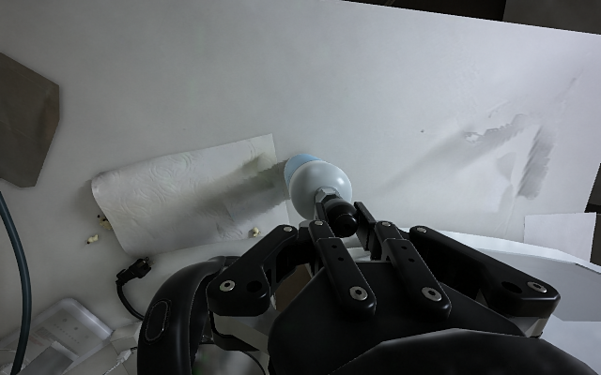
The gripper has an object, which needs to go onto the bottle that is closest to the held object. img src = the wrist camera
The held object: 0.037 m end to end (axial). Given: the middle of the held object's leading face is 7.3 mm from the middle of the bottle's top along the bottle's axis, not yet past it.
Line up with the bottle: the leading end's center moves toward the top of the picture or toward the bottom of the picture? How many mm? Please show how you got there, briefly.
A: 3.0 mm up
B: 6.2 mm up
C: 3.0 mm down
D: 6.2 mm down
Leading end at (336, 214), bottle at (331, 204)
Gap along the axis ≈ 7.3 mm
Pushed straight on, it lands at (334, 211)
Its miss has a component of 6.9 px toward the bottom of the picture
Scale that way ≈ 1.11 px/mm
Offset = 6.9 / 1.11 = 6.2 mm
Answer: B

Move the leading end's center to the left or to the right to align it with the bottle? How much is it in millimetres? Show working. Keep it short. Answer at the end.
Leading end at (336, 214), bottle at (331, 204)
Gap along the axis ≈ 7.3 mm
Pushed straight on, it lands at (334, 211)
Its miss has a component of 3.0 px to the right
Scale that way ≈ 1.13 px/mm
Offset = 3.0 / 1.13 = 2.7 mm
Answer: 2.7 mm left

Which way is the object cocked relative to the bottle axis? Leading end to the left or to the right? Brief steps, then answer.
Leading end at (336, 214)
30 mm back along its center line: (344, 224)
If it were straight, that would be at (348, 229)
The difference has a component of 4.3 px to the left
At about 1.4 px/mm, that's 4.3 / 1.4 = 3.1 mm
Its tail end leans asin(3.1 / 30) = 6° that way, so its leading end points to the right
Answer: right

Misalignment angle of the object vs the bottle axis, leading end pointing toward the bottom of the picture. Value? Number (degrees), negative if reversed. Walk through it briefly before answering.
Leading end at (336, 214)
30 mm back along its center line: (344, 224)
If it were straight, that would be at (348, 229)
The difference has a component of 5.1 px toward the top of the picture
At about 1.35 px/mm, that's 5.1 / 1.35 = 3.8 mm
Its tail end leans asin(3.8 / 30) = 7° that way, so its leading end points toward the bottom of the picture
Answer: 7
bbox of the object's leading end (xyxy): [320, 198, 353, 230]
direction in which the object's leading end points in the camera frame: [-0.02, -0.10, 1.00]
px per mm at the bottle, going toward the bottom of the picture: 1.1
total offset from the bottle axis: 6.8 mm
